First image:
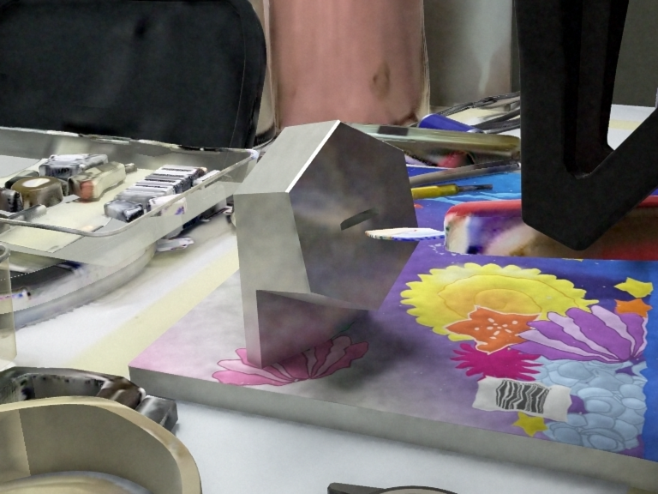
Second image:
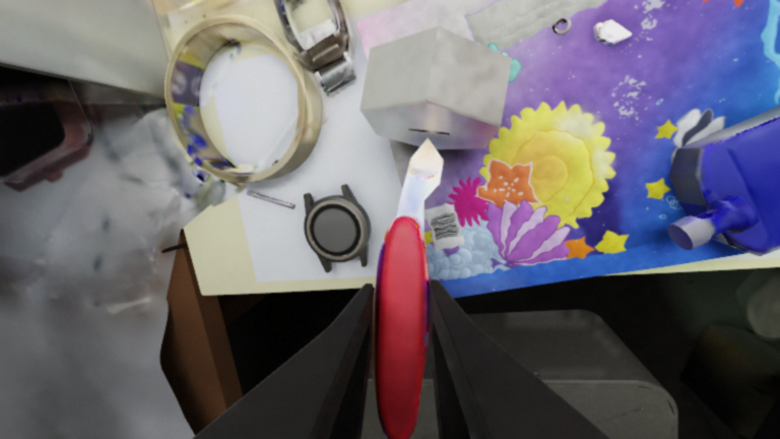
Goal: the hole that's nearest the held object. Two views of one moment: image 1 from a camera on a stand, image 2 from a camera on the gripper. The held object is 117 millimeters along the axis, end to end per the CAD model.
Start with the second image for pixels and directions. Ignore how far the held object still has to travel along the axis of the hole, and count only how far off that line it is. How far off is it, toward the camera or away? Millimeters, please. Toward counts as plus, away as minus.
-4.2 mm
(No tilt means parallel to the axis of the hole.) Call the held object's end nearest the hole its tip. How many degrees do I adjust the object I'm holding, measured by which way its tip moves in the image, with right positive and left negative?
4.3°
